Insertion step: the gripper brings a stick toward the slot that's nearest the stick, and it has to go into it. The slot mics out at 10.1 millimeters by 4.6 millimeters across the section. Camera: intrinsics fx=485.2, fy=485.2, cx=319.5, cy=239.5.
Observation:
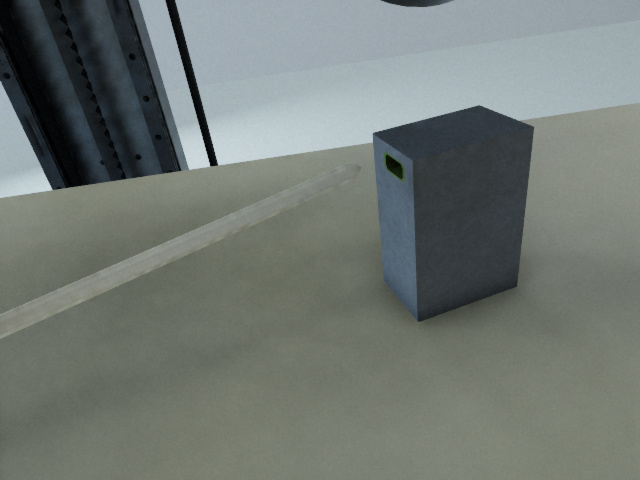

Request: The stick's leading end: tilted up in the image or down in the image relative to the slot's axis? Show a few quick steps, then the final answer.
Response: Leading end at (358, 167)
50 mm back along its center line: (179, 246)
If it were straight, that would be at (169, 219)
The difference has a component of 28.6 px down in the image
At about 4.21 px/mm, that's 28.6 / 4.21 = 6.8 mm
Its back end leans asin(6.8 / 50) = 8° that way, so its leading end points up in the image
=> Up

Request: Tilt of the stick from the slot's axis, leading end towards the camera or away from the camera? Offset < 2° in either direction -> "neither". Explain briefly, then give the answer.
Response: If it were straight, the stick would be seen about 71° from end-on
It's seen about 66° from end-on
Its back end leans 71 - 66 = 5° towards the camera, so its leading end points away from the camera
=> Away

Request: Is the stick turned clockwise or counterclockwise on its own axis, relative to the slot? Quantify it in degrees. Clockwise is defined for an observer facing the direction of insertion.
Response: Clockwise, 6°

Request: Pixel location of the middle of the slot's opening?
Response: (394, 166)

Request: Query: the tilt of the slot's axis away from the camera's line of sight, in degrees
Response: 67°

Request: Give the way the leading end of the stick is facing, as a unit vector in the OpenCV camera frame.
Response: [0.86, -0.41, 0.29]

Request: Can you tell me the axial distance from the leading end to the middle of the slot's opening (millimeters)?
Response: 10.8 mm

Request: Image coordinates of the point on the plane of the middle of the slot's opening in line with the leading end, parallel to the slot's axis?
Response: (395, 157)

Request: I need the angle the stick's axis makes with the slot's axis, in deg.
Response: 9°
